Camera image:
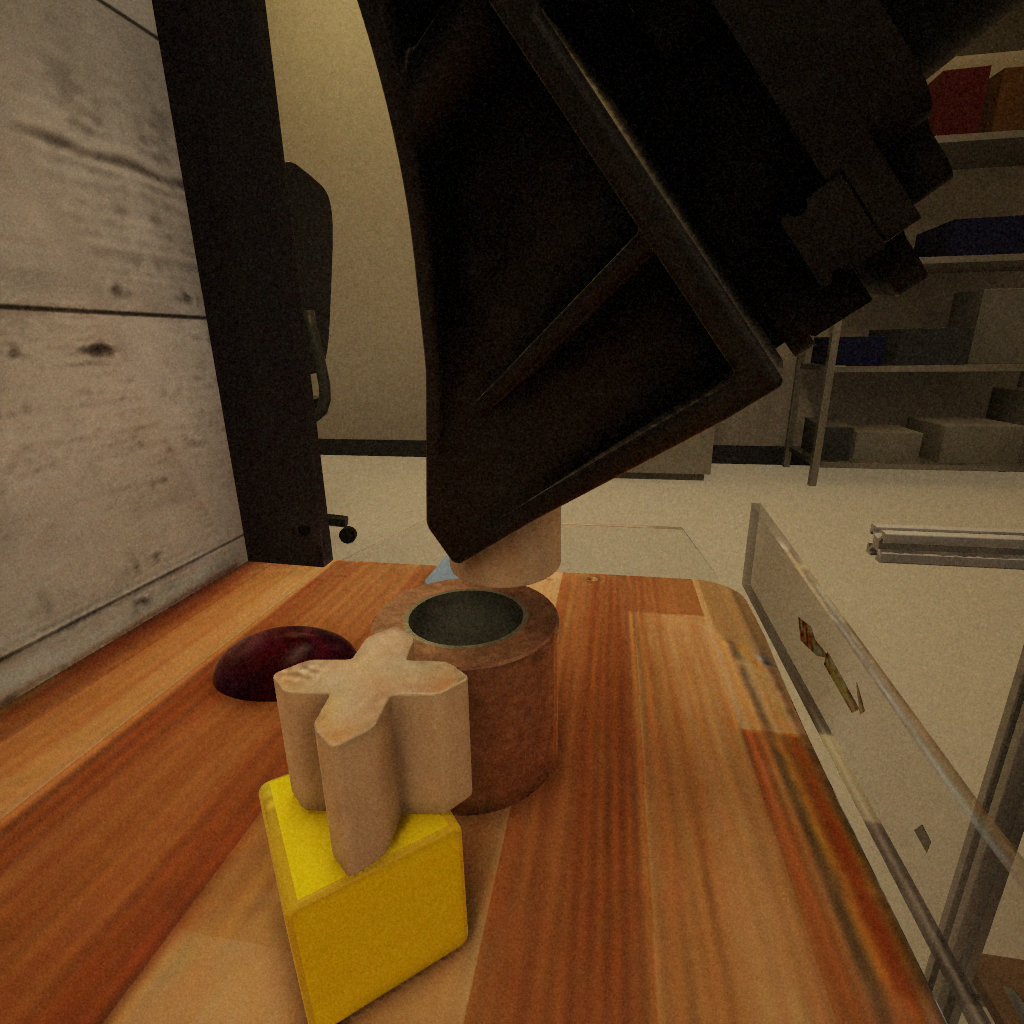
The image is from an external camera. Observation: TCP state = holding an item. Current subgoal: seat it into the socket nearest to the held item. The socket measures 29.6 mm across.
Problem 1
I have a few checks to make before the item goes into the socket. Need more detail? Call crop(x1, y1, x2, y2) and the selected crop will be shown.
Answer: crop(330, 410, 630, 710)
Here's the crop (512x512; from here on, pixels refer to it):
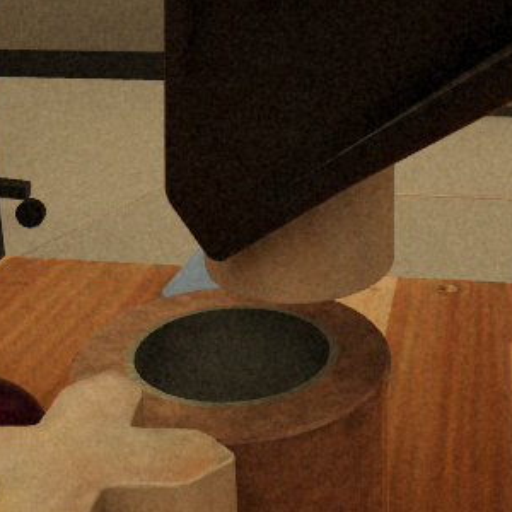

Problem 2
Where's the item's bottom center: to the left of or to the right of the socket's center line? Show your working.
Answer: Bottom at (299, 258), socket at (232, 350)
Gap along the axis ≈ 14.1 mm
Pushed straight in, it lands at (301, 343)
Its miss has a component of 69.1 px to the right
Scale that way ≈ 6.52 px/mm
Offset = 69.1 / 6.52 = 10.6 mm
Answer: Right

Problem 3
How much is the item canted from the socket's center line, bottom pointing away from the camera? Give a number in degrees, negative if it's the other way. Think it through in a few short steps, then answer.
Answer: If it were straight, the item would be seen about 67° from end-on
It's seen about 64° from end-on
Its tail end leans 67 - 64 = 3° nearer to the camera, so its bottom points further from the camera
Answer: 3

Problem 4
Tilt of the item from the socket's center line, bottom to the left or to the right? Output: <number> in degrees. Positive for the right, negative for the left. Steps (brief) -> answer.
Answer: Bottom at (299, 258)
10 mm back along its center line: (297, 197)
If it were straight, that would be at (298, 195)
The difference has a component of 1.5 px to the left
At about 6.83 px/mm, that's 1.5 / 6.83 = 0.2 mm
Its tail end leans asin(0.2 / 10) = 1° that way, so its bottom points to the right
Answer: 1

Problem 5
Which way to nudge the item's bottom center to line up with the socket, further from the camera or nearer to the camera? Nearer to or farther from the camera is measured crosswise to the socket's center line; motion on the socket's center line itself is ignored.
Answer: Nearer

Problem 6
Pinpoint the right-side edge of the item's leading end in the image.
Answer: (393, 253)

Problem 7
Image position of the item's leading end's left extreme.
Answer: (205, 264)

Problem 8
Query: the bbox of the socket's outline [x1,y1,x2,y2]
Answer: [133, 308, 329, 402]

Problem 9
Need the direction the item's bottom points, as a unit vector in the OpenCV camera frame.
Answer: [0.03, 0.93, 0.36]
